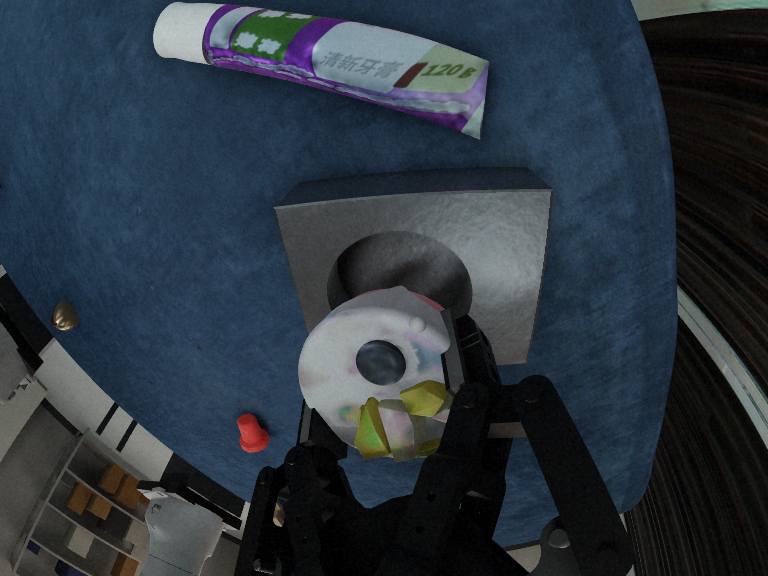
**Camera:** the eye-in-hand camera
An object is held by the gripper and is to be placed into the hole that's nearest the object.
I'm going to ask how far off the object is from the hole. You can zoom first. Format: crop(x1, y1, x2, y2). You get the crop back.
crop(260, 120, 620, 480)
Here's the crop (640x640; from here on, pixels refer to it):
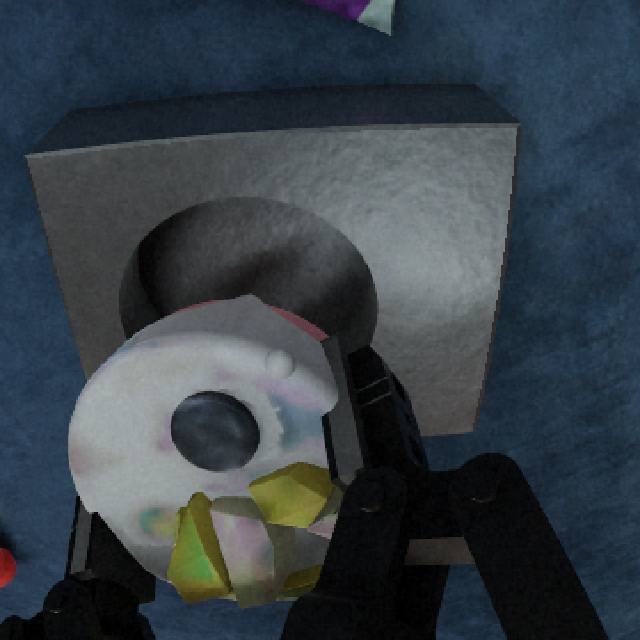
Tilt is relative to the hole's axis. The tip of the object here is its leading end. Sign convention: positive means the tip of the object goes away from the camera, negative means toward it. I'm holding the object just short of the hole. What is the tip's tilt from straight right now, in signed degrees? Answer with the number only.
14
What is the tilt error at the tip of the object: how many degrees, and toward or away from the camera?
14° away from the camera
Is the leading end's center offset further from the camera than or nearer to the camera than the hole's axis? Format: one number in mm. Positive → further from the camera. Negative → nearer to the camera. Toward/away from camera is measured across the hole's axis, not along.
15.3
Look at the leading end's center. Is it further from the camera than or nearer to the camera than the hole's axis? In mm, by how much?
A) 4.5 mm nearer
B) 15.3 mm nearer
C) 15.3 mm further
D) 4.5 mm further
C
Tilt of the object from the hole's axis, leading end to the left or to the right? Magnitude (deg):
right, 10 degrees
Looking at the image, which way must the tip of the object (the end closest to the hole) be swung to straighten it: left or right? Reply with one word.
left
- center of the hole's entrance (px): (247, 317)
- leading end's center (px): (242, 423)
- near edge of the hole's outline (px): (256, 197)
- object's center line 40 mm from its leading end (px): (198, 517)
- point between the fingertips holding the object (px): (225, 425)
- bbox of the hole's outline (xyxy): [119, 197, 377, 412]
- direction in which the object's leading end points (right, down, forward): [0.25, -0.30, 0.92]
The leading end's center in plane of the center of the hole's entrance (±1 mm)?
no
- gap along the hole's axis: 25.6 mm
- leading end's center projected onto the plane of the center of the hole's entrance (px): (247, 360)
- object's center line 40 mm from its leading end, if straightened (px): (230, 554)
